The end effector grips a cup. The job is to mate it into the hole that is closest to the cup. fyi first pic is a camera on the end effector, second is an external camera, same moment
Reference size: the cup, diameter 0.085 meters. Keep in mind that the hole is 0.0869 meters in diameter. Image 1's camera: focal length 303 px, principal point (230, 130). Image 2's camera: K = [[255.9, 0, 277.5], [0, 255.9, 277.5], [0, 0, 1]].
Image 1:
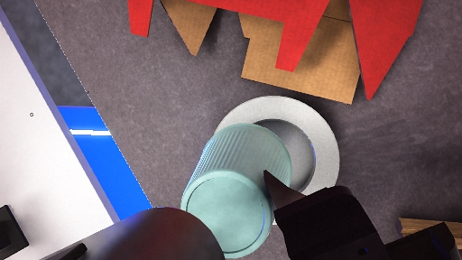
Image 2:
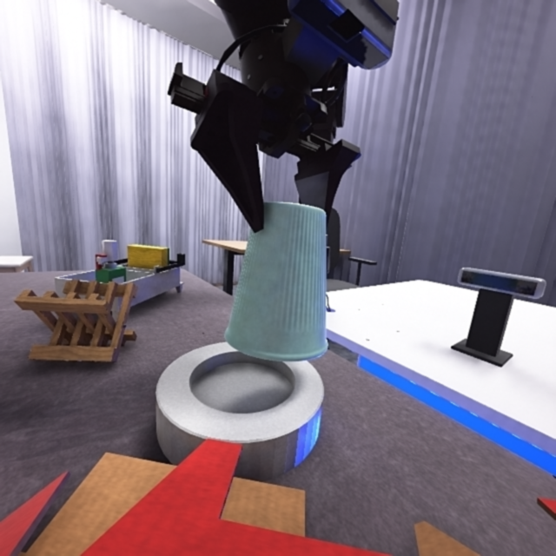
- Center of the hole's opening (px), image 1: (272, 161)
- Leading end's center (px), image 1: (245, 168)
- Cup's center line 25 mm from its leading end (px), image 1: (242, 176)
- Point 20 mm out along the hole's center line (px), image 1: (272, 164)
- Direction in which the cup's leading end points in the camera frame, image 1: [0.16, -0.13, 0.98]
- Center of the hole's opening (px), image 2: (243, 376)
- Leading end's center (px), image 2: (276, 338)
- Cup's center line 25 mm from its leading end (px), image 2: (279, 309)
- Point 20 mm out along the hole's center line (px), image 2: (245, 354)
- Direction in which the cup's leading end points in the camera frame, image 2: [-0.11, 0.99, 0.12]
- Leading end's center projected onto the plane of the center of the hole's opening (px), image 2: (273, 374)
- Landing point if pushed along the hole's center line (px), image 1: (247, 162)
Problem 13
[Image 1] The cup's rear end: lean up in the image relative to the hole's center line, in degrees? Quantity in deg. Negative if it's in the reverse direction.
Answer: -4
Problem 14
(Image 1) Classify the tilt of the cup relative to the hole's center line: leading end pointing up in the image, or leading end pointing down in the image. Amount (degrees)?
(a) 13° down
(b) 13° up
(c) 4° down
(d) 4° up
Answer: d
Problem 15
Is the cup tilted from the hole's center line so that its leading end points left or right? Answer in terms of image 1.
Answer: Right
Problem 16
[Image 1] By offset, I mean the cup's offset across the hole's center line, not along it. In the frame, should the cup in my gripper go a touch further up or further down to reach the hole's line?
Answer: up
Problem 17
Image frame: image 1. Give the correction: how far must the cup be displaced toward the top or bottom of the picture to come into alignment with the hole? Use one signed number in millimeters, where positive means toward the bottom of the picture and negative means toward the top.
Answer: -2.0 mm
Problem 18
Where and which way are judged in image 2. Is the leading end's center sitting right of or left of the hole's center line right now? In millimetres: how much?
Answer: 24.6 mm right
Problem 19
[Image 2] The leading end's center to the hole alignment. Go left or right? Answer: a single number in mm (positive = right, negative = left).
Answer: -24.6
